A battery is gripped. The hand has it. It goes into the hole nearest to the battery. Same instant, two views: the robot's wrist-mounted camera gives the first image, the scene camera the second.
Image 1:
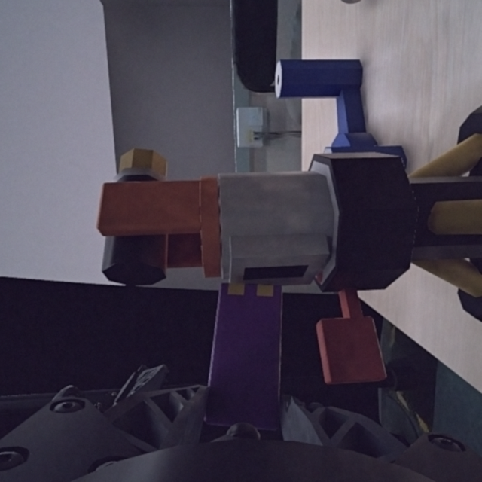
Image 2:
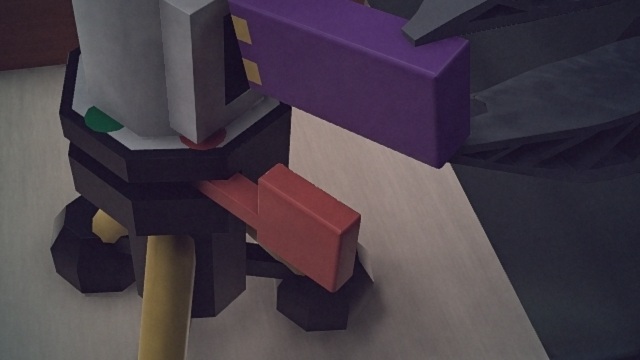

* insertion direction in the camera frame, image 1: [-0.07, -0.89, 0.46]
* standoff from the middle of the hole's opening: 5.2 mm
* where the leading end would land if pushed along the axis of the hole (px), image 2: x=236, y=20
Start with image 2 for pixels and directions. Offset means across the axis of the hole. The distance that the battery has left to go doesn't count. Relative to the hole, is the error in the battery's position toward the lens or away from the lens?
Toward the lens
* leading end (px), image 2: x=254, y=30
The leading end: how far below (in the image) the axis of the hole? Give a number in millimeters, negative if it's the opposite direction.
-4.8
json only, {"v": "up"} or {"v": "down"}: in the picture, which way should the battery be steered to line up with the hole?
{"v": "down"}
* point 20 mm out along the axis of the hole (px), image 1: x=281, y=322
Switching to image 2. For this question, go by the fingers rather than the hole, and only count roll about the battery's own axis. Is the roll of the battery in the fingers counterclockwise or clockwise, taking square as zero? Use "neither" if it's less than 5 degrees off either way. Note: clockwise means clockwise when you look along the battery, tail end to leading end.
counterclockwise
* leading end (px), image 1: x=252, y=288
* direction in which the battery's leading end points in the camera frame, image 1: [0.08, -0.88, 0.47]
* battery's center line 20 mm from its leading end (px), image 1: x=248, y=339
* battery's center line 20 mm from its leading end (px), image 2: x=329, y=59
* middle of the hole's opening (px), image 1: x=275, y=272
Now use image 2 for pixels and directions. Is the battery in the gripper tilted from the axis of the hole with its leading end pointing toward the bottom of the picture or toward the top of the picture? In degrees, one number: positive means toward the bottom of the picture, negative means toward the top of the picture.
+6.4
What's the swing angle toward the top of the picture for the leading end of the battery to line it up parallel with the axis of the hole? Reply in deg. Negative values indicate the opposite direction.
+6.4
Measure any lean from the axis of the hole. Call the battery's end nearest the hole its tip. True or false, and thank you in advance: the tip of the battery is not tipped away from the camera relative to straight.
False
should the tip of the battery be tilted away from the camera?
no
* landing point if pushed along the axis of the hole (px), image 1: x=251, y=276
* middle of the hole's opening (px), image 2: x=244, y=50
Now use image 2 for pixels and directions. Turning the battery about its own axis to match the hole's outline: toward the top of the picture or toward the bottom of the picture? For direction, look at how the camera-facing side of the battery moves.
up
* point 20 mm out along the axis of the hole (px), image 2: x=314, y=90
